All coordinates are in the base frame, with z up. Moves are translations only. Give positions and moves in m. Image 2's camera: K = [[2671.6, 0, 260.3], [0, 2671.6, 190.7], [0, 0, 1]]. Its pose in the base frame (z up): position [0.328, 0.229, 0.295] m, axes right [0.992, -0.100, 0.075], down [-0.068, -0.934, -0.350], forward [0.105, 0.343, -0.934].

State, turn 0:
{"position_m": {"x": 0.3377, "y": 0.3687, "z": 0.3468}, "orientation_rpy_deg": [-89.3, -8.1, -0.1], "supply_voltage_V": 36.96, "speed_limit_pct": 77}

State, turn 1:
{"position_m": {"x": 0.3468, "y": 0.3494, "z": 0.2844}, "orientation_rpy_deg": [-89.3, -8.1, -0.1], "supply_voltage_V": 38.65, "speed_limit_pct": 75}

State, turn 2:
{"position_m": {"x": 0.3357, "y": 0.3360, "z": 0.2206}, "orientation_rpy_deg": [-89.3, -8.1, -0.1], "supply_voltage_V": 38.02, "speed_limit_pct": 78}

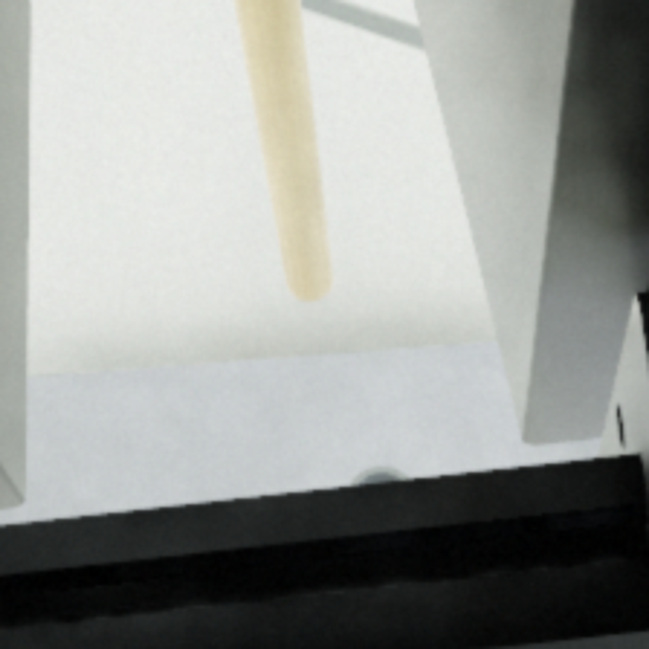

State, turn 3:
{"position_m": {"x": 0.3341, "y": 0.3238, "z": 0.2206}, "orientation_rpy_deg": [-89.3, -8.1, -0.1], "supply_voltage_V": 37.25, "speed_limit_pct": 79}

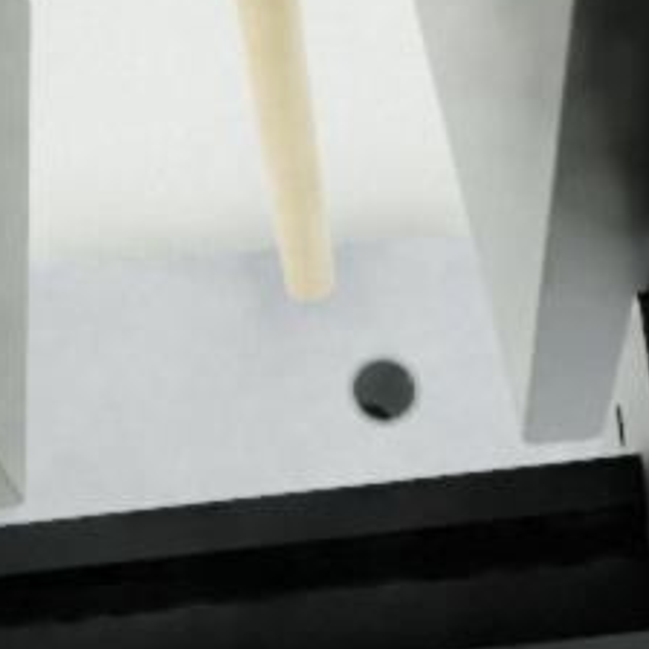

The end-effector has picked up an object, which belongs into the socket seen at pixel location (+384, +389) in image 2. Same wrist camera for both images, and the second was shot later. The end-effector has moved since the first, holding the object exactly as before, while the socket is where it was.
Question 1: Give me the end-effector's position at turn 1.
{"x": 0.3468, "y": 0.3494, "z": 0.2844}
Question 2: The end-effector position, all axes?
{"x": 0.3341, "y": 0.3238, "z": 0.2206}
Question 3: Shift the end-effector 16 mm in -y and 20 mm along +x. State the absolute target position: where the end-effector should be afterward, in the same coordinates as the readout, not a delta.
{"x": 0.3541, "y": 0.3078, "z": 0.2206}
